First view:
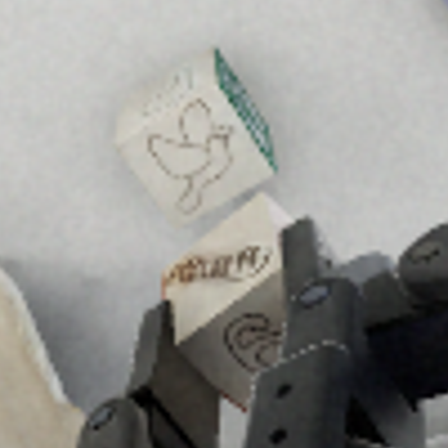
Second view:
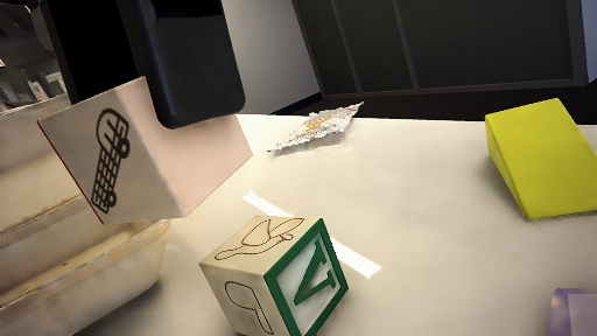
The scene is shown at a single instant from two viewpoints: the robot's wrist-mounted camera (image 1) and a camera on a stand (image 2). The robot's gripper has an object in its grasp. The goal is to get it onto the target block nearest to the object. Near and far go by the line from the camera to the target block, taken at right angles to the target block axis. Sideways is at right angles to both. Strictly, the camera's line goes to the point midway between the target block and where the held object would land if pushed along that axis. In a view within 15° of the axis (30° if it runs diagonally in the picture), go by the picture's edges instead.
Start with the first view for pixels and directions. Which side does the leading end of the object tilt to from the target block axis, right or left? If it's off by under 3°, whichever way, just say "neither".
neither
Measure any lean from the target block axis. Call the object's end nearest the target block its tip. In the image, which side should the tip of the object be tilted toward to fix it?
Right
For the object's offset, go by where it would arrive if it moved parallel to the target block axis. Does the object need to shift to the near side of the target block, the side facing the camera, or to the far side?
near
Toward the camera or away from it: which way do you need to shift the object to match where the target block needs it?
Toward
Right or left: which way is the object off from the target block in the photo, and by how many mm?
Right, 10 mm
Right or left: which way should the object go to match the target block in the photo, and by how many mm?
Left, 10 mm
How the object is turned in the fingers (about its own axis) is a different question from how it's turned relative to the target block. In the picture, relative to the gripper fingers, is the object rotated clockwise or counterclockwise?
It's rotated counterclockwise.
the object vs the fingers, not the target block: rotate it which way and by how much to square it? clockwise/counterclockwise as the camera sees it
clockwise, 8°
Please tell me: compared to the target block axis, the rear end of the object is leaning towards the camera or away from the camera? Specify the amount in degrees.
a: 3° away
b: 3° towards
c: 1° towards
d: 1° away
a
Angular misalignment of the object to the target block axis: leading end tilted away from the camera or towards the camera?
towards
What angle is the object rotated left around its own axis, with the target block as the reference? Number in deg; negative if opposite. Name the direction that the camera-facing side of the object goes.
10
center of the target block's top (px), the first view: [196, 159]
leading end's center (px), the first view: [250, 268]
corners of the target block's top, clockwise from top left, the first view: [111, 144], [219, 80], [280, 174], [175, 232]
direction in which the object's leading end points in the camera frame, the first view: [-0.12, -0.59, 0.80]
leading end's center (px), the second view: [181, 189]
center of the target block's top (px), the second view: [259, 239]
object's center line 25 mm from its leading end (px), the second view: [132, 100]
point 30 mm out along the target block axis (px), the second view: [223, 156]
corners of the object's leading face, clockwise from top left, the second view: [103, 226], [177, 169], [254, 155], [186, 218]
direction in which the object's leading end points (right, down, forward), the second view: [0.36, 0.86, 0.36]
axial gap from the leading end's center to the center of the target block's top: 29 mm
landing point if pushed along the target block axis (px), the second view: [224, 278]
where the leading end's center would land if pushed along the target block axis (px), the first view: [241, 208]
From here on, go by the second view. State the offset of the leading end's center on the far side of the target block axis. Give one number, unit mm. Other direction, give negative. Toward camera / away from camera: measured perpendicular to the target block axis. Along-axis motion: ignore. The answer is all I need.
-12
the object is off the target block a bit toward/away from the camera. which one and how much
toward, 12 mm
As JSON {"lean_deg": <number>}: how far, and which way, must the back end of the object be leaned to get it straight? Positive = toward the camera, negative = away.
{"lean_deg": -2}
